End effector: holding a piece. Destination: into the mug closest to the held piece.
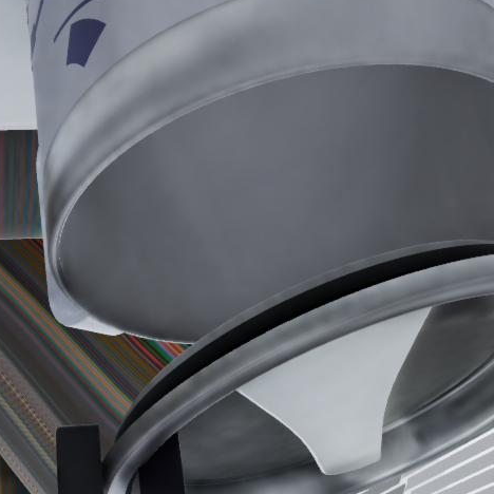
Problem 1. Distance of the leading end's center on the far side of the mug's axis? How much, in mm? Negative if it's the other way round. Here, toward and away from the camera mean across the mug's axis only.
10.2

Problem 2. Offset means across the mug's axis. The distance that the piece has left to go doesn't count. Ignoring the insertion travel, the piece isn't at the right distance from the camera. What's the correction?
Bring it closer to the camera.

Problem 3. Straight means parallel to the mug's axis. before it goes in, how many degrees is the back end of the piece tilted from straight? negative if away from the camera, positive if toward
+2°
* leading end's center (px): [322, 382]
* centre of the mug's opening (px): [289, 241]
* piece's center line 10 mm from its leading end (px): [345, 430]
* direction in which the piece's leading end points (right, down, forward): [-0.28, -0.84, 0.46]
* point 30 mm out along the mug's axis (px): [323, 391]
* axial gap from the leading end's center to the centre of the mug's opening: 24.7 mm
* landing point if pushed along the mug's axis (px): [296, 266]
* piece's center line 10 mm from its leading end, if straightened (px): [333, 434]
